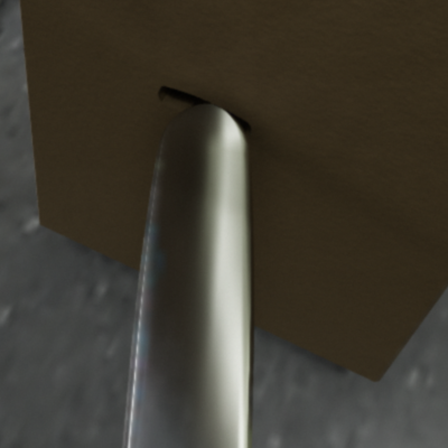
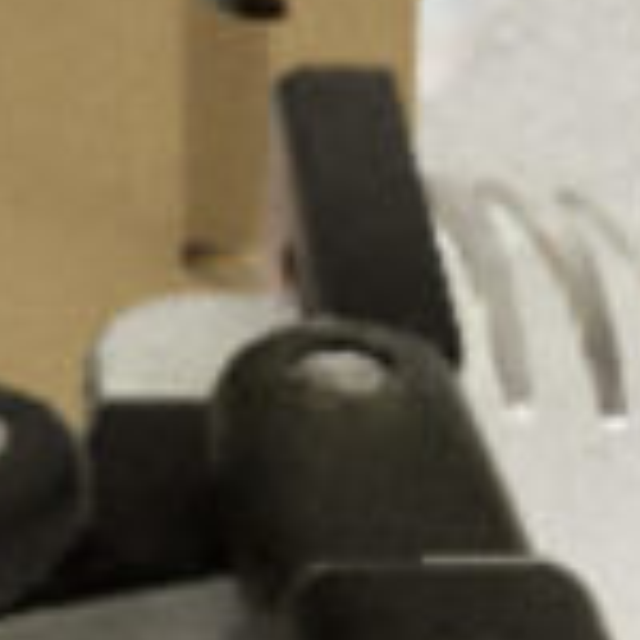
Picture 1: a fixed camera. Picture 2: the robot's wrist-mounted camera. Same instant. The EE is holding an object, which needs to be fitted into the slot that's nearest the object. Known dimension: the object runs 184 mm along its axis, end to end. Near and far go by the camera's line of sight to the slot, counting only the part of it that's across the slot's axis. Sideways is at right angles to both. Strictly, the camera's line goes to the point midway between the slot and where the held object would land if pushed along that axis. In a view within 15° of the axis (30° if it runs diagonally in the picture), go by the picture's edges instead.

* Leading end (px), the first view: [207, 109]
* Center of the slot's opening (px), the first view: [204, 111]
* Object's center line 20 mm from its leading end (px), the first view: [200, 244]
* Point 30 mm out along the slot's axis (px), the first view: [77, 325]
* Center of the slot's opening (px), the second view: [227, 265]
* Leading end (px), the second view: [225, 281]
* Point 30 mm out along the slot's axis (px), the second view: [355, 220]
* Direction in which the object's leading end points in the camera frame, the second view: [-0.02, 0.01, 1.00]
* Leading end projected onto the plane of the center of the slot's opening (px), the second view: [221, 282]
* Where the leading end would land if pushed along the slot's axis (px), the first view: [211, 103]

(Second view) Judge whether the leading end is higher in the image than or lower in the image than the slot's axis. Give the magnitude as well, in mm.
1.8 mm lower

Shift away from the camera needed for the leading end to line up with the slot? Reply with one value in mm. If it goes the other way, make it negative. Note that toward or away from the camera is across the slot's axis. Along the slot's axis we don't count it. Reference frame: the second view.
1.6

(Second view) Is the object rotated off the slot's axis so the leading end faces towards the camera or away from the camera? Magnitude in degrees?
24° away

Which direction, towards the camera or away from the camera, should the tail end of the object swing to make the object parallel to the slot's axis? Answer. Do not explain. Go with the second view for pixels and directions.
Away
